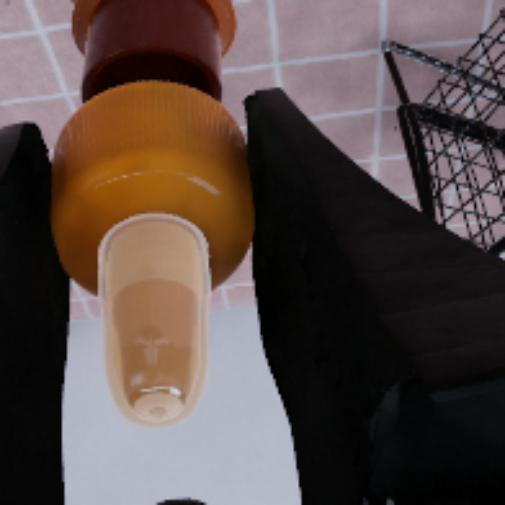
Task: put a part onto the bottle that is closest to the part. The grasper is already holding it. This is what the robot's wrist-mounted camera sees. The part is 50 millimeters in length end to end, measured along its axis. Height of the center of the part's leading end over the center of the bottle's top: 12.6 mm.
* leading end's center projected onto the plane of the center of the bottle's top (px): (150, 107)
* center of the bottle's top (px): (151, 97)
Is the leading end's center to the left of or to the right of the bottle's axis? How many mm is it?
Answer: left, 0.1 mm
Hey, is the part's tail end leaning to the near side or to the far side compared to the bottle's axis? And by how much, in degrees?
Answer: near side, 16°
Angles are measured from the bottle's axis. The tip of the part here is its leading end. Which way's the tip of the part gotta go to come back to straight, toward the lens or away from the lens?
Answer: Toward
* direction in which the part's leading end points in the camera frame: [-0.01, -0.56, 0.83]
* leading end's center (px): (150, 164)
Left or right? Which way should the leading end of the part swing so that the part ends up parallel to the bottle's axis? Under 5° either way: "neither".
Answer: neither
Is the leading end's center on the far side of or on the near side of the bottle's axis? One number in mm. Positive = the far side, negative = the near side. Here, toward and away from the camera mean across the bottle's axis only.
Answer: 2.5
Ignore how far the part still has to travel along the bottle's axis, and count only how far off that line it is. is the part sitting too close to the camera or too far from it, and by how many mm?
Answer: too far from the camera, 2.5 mm
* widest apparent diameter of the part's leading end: 194 px
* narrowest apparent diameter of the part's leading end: 157 px
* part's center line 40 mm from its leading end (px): (163, 353)
